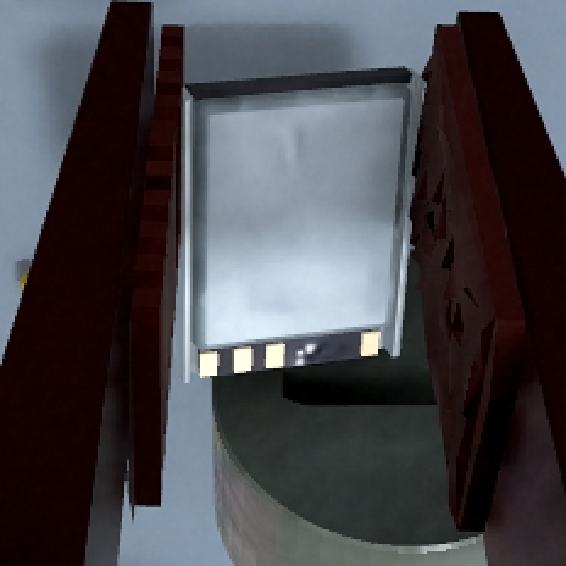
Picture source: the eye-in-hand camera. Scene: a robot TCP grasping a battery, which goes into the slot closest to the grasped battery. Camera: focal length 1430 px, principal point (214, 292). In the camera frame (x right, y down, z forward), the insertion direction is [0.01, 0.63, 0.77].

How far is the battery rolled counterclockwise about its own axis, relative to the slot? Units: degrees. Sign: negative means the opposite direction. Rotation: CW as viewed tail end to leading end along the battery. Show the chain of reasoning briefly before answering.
Across its leading end, its midline runs from (178, 379) to (394, 351)
Matched to the slot, that would run from (175, 363) to (401, 366)
So it's rolled about 15° counterclockwise
Answer: 15
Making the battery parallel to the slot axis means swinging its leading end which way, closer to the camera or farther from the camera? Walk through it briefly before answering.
If it were straight, the battery would be seen about 37° from end-on
It's seen about 59° from end-on
Its tail end leans 59 - 37 = 22° farther from the camera, so its leading end points closer to the camera
Answer: Farther
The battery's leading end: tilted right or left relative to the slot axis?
Right
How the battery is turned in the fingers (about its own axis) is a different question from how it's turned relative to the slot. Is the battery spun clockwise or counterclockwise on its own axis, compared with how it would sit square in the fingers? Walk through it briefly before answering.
Across its leading end, its midline runs from (178, 379) to (394, 351)
Square in the fingers, that would run from (175, 362) to (402, 367)
So it's rolled about 16° counterclockwise
Answer: Counterclockwise
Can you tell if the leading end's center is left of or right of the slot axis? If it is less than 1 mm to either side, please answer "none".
Left
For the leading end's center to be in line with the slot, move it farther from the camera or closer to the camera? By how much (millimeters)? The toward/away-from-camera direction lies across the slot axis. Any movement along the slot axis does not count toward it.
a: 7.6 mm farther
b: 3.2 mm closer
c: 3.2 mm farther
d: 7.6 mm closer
c
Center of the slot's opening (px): (396, 385)
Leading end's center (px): (288, 365)
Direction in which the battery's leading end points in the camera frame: [-0.01, 0.88, 0.48]
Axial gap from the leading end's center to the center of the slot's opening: 5.9 mm
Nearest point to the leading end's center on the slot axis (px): (401, 352)
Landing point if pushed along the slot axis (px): (286, 398)
